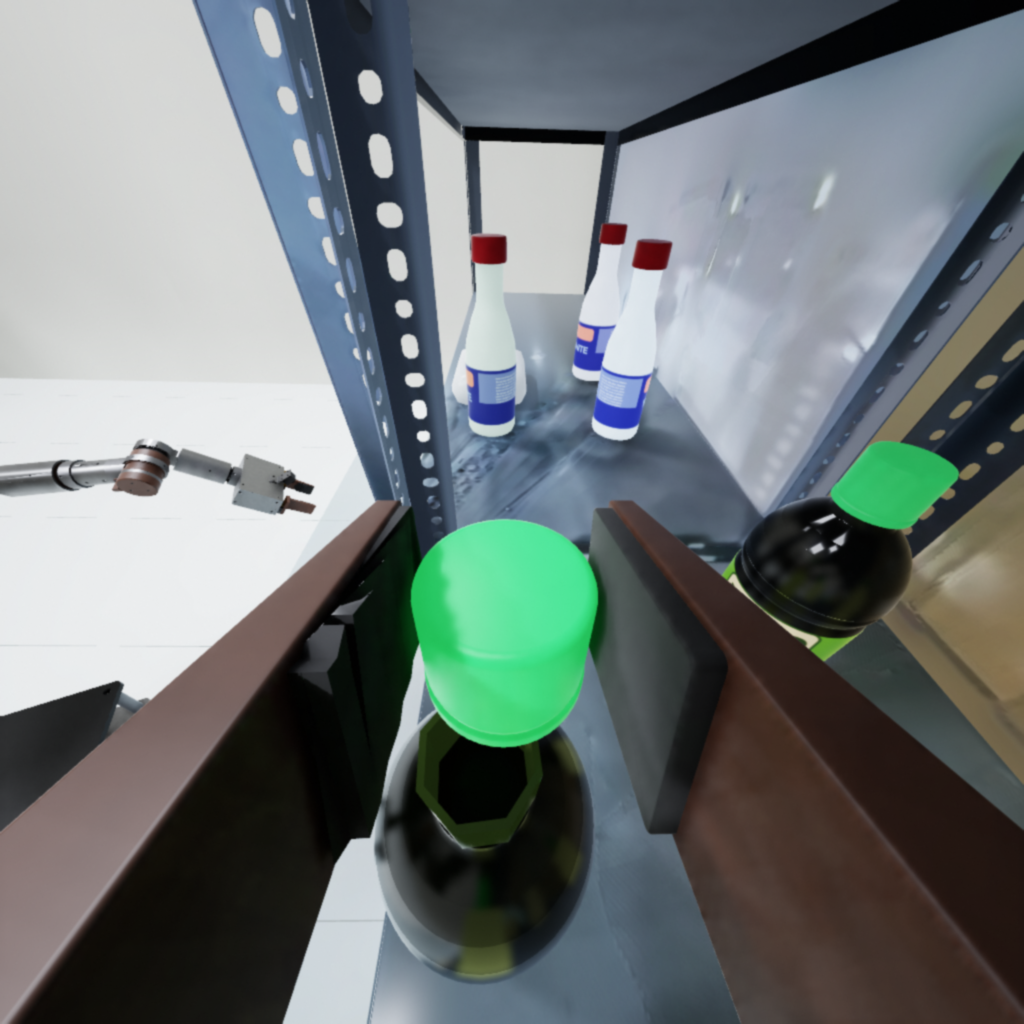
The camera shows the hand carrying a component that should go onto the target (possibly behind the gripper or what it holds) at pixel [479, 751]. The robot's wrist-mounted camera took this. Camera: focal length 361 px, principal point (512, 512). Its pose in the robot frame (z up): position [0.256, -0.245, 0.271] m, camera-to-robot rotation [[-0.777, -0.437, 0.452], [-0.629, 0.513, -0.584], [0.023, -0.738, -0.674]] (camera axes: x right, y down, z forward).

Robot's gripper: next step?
Swing the component's top 3° toward the camera, pivoting on its lower end. Move the component 5.6 mm left and 12.1 mm toward the camera. Then guide it straight on.
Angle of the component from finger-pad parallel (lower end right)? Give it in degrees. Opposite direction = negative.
0
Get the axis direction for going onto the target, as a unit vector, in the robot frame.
[0.00, 0.00, -1.00]
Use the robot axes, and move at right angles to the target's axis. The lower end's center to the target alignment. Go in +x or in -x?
-x
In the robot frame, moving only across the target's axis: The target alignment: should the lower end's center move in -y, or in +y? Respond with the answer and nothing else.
+y
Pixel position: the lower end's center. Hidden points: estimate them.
(504, 660)
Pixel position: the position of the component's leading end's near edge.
(510, 747)
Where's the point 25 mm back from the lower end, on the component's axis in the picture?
(504, 575)
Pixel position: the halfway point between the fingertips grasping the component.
(505, 569)
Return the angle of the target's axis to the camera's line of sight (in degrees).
14°
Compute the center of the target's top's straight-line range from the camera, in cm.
8.3 cm
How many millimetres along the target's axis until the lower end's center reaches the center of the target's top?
Hard to tell from nearly end-on: about 7 to 18 mm. A look from the side would settle it.
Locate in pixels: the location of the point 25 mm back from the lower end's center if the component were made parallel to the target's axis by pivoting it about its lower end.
(506, 583)
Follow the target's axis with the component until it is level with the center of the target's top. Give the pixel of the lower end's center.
(504, 684)
